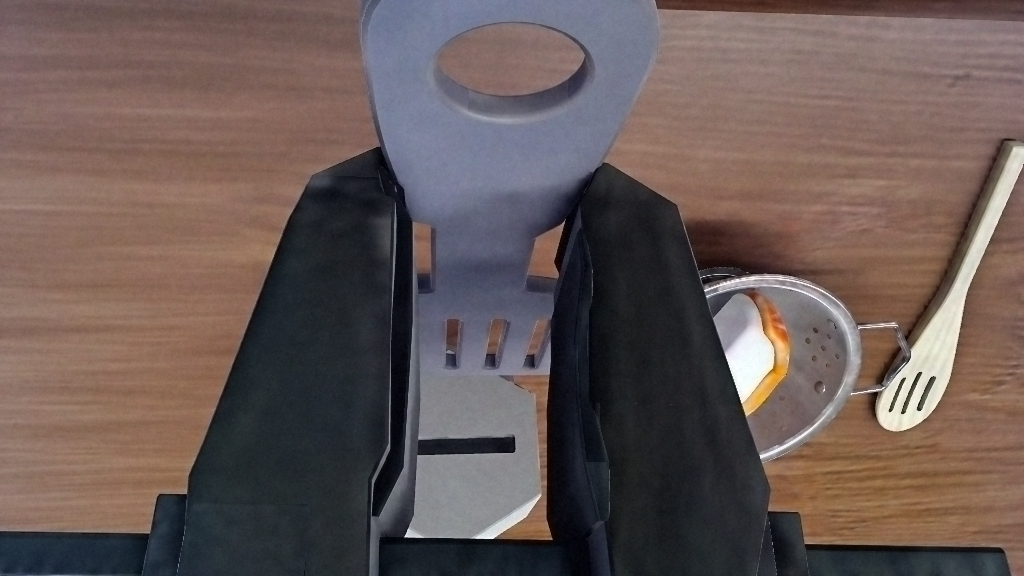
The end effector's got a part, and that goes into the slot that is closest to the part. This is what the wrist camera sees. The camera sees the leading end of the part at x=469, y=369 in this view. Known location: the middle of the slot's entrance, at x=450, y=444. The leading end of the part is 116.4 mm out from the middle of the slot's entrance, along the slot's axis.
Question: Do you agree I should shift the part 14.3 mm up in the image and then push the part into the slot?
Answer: Yes. It's already straight, so go ahead.

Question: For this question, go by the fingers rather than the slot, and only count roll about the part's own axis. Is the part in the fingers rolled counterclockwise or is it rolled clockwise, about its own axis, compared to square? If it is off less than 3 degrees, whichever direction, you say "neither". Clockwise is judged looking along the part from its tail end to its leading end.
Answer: neither
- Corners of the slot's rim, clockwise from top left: x=384, y=436, x=514, y=433, x=515, y=452, x=383, y=456
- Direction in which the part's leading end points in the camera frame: [-0.08, 0.39, 0.92]
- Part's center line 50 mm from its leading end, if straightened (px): x=488, y=241
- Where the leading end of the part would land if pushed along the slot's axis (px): x=451, y=489
